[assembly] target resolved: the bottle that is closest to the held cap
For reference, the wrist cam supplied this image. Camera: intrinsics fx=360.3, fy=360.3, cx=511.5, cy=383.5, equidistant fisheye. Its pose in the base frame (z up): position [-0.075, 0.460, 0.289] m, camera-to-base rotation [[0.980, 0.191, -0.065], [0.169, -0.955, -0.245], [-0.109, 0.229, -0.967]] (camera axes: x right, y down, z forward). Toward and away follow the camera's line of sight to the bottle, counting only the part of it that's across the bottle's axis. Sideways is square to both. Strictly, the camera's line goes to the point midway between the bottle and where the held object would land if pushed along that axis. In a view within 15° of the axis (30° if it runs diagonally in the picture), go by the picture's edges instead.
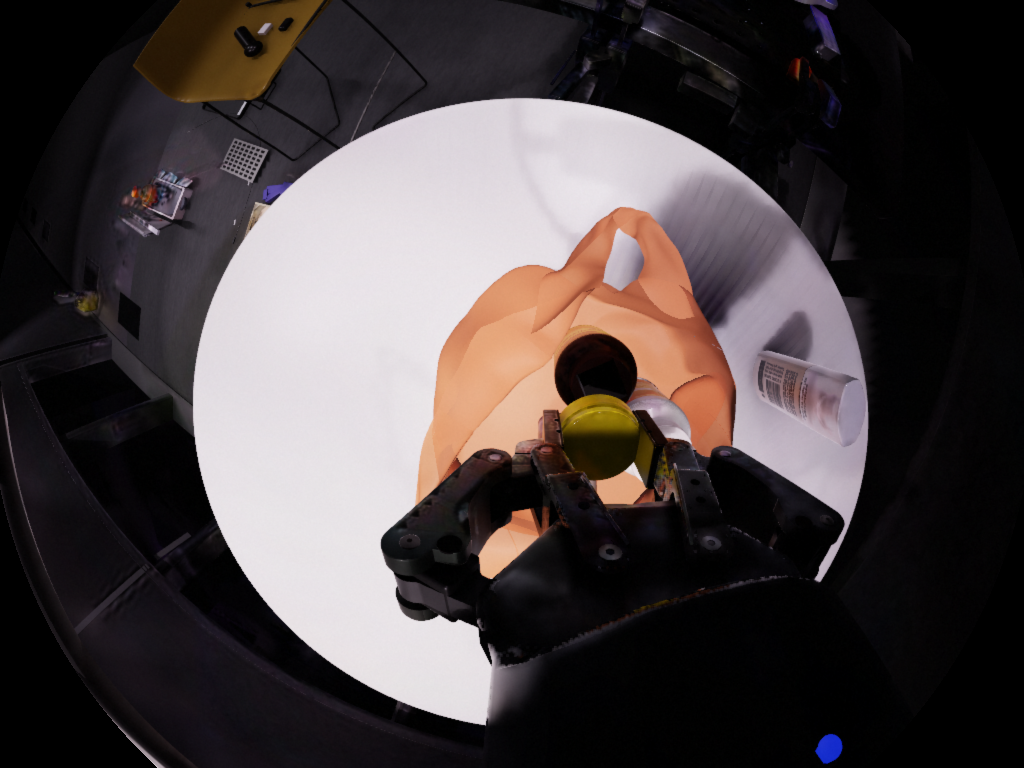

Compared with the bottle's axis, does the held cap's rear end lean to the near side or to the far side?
Far side
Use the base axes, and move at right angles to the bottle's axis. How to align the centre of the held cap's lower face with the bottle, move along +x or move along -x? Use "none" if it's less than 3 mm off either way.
none
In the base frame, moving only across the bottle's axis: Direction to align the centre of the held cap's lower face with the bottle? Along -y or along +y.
+y
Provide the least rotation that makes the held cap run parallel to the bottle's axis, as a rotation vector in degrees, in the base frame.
[-11, -5, 0]
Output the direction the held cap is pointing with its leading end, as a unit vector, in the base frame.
[-0.09, 0.19, -0.98]
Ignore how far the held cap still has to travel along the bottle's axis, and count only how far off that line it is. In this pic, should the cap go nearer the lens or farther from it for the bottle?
Nearer
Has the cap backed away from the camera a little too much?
Yes
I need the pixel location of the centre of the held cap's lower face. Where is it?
[595, 431]
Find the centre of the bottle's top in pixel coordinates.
[602, 386]
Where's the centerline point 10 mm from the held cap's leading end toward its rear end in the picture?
[598, 443]
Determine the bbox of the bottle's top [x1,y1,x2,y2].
[572, 356, 632, 415]
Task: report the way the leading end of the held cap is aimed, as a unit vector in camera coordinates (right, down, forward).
[0.05, -0.43, 0.90]
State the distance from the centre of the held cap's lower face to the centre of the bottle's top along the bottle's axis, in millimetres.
18.5
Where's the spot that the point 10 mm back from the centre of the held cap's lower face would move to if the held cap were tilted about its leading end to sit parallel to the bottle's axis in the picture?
[597, 439]
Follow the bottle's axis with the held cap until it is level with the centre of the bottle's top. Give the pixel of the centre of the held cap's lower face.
[591, 419]
